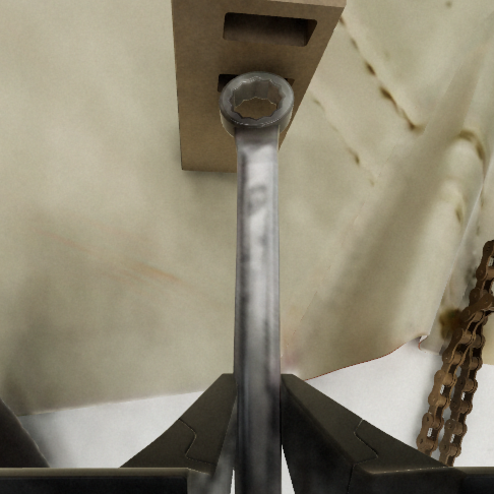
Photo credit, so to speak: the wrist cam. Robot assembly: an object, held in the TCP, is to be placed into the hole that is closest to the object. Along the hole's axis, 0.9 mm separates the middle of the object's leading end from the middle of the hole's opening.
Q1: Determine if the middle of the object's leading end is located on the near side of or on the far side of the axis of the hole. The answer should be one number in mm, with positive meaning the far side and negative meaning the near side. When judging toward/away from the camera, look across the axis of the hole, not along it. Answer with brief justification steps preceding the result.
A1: Leading end at (255, 79), hole at (255, 85)
Gap along the axis ≈ 0.9 mm
Pushed straight in, it lands at (255, 77)
Its miss has a component of 8.8 px to the near side
Scale that way ≈ 2.04 px/mm
Offset = 8.8 / 2.04 = 4.3 mm
Answer: -4.3
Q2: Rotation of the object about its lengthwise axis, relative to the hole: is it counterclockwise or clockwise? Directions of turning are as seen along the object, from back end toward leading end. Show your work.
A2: Across its leading end, its midline runs from (236, 81) to (275, 78)
Matched to the hole, that would run from (236, 78) to (274, 81)
So it's rolled about 11° counterclockwise
Answer: Counterclockwise
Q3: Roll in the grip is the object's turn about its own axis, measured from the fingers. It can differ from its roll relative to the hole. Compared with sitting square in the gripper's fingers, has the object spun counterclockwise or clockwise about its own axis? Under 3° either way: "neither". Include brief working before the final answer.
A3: Across its leading end, its midline runs from (236, 81) to (275, 78)
Square in the fingers, that would run from (236, 79) to (274, 80)
So it's rolled about 6° counterclockwise
Answer: Counterclockwise
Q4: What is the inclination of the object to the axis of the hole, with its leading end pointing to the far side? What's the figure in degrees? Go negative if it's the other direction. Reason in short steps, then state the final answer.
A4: Leading end at (255, 79)
50 mm back along its center line: (255, 226)
If it were straight, that would be at (255, 234)
The difference has a component of 6.4 px to the near side
At about 0.88 px/mm, that's 6.4 / 0.88 = 7.3 mm
Its back end leans asin(7.3 / 50) = 8° that way, so its leading end points to the far side
Answer: 8
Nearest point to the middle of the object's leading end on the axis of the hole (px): (255, 88)
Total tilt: 8°
